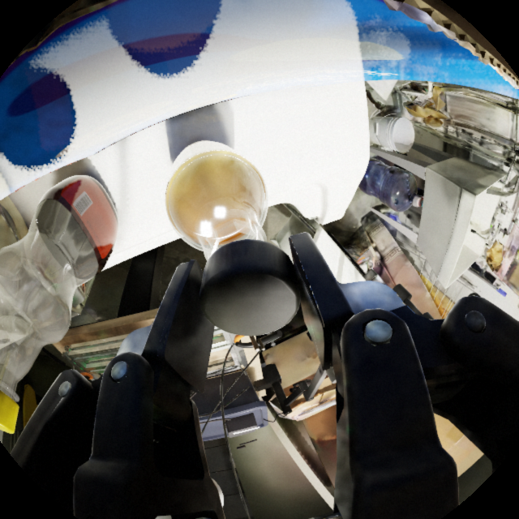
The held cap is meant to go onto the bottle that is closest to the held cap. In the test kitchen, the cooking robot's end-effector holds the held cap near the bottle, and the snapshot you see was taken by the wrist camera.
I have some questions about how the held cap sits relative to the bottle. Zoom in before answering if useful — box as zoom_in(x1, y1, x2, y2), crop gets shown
zoom_in(160, 140, 330, 310)
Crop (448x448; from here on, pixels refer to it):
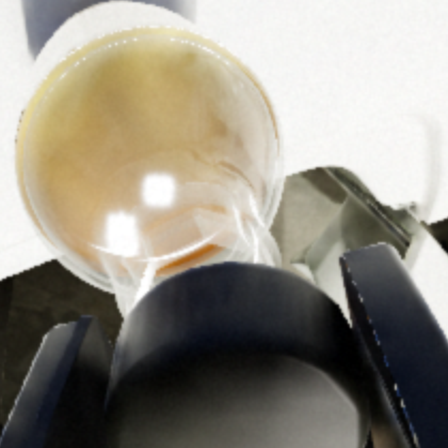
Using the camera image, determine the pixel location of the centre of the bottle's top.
(209, 308)
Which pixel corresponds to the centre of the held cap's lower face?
(236, 365)
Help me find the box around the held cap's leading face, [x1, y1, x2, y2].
[116, 259, 355, 446]
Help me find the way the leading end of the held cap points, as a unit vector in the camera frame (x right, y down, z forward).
[-0.04, -0.58, 0.81]
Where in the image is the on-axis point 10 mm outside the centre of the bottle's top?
(226, 348)
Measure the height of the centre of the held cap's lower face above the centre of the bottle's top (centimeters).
1.7 cm
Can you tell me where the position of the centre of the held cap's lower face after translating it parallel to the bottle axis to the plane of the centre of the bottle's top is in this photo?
(205, 293)
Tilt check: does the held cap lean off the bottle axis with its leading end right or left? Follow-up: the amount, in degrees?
Right, 15°
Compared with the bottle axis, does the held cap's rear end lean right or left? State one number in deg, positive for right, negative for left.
-15
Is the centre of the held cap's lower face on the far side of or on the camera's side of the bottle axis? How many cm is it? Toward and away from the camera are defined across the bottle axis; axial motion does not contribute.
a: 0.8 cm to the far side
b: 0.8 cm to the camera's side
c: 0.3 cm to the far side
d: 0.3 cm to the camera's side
d
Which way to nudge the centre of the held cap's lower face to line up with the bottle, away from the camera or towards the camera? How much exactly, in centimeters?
Away, 0.3 cm
